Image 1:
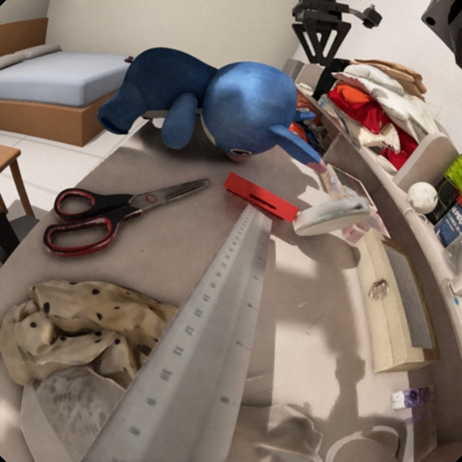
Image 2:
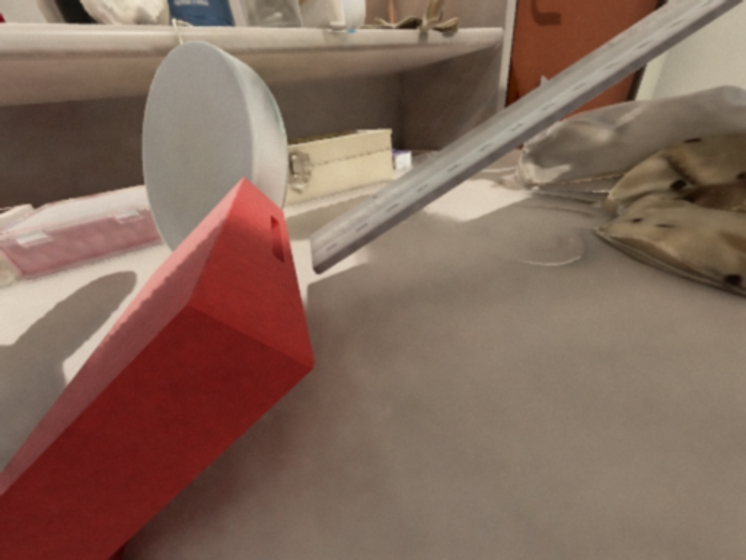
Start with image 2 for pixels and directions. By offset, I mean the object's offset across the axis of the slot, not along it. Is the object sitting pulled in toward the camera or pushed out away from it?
Pushed out away from the camera, 6.0 mm.
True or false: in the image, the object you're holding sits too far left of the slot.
False
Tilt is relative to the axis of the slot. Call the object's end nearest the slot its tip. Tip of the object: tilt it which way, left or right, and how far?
11.5° to the right
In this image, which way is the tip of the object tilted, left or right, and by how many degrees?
Left, 11.5 degrees
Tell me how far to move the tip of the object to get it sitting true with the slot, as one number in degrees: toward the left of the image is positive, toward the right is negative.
-11.5°
